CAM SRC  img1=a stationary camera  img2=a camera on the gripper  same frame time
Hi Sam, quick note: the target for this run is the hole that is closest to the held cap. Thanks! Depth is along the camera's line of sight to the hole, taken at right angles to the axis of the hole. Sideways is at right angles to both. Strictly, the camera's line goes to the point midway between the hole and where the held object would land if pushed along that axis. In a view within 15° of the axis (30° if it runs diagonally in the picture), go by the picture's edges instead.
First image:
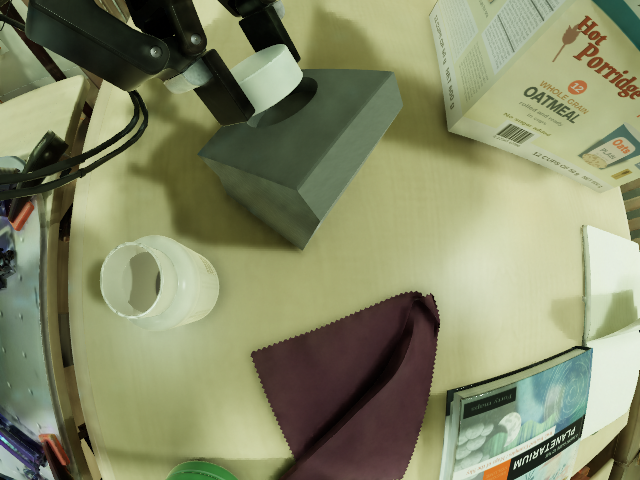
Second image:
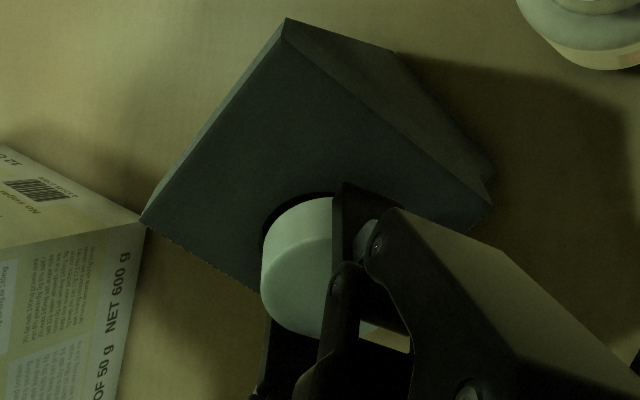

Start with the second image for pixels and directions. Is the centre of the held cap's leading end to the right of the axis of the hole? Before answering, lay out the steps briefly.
Leading end at x=331, y=251, hole at x=323, y=248
Gap along the axis ≈ 10.7 mm
Pushed straight in, it lands at x=331, y=233
Its miss has a component of 8.0 px to the right
Scale that way ≈ 2.91 px/mm
Offset = 8.0 / 2.91 = 2.7 mm
Final answer: yes
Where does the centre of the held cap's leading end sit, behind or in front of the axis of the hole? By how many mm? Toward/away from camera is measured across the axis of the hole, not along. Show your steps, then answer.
The second image: leading end at x=331, y=251, hole at x=323, y=248
The first image: leading end at x=265, y=93, hole at x=280, y=100
Let g be the gap along the axis, d the offset away from the second image's camera, and s the offset to the right in the second image
s ≈ 2.8 mm
In the second image it looks 1.2 mm out along the axis: 0.59 g + 0.81 d - 0.01 s = 1.2
In the first image it looks 7.4 mm out along the axis: 0.9 g + 0.41 d + 0.14 s = 7.4
Solving: g = 10.6 mm, d = -6.2 mm
Final answer: 6.2 mm in front
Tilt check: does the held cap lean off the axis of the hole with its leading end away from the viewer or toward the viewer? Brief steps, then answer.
Leading end at x=331, y=251
10 mm back along its center line: x=333, y=273
If it were straight, that would be at x=331, y=271
The difference has a component of 2.1 px away from the viewer
At about 2.55 px/mm, that's 2.1 / 2.55 = 0.8 mm
Its tail end leans asin(0.8 / 10) = 5° that way, so its leading end points toward the viewer
Final answer: toward
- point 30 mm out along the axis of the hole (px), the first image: x=253, y=58
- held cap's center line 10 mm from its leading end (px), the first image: x=255, y=78
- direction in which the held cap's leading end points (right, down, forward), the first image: [0.42, 0.53, 0.74]
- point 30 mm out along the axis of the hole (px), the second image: x=322, y=307
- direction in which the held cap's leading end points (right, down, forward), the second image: [-0.02, -0.59, 0.81]
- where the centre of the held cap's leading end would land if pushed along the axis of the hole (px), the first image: x=275, y=107
